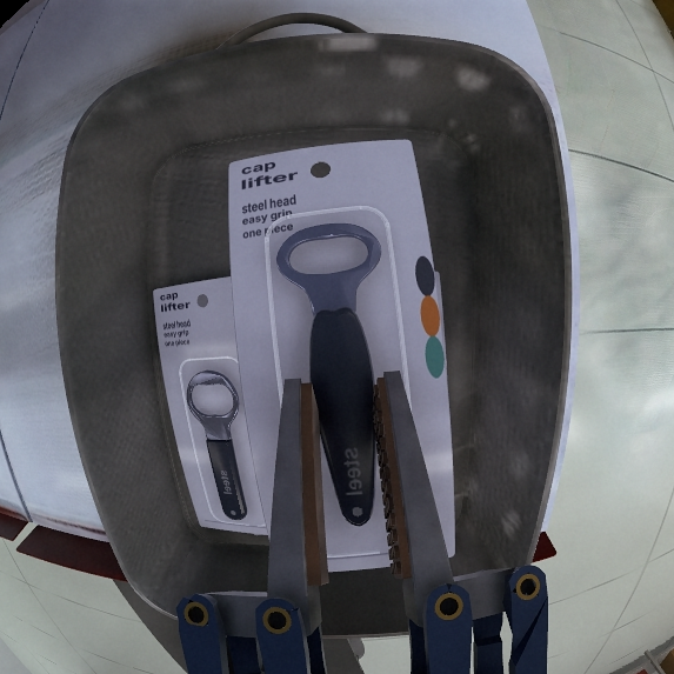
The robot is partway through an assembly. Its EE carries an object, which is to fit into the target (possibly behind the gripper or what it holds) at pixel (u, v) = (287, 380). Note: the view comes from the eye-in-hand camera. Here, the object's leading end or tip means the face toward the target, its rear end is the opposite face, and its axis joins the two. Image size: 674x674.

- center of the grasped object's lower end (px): (340, 358)
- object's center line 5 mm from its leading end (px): (339, 358)
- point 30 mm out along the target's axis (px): (270, 402)
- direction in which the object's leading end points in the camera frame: [-0.01, -0.06, 1.00]
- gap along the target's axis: 13.6 mm
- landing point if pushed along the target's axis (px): (341, 352)
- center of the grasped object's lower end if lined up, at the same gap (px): (281, 388)
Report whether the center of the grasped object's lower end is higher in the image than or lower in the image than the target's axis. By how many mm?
10.3 mm higher
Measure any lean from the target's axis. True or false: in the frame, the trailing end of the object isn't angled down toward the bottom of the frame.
True
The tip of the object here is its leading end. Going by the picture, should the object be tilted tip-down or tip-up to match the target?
tip-up
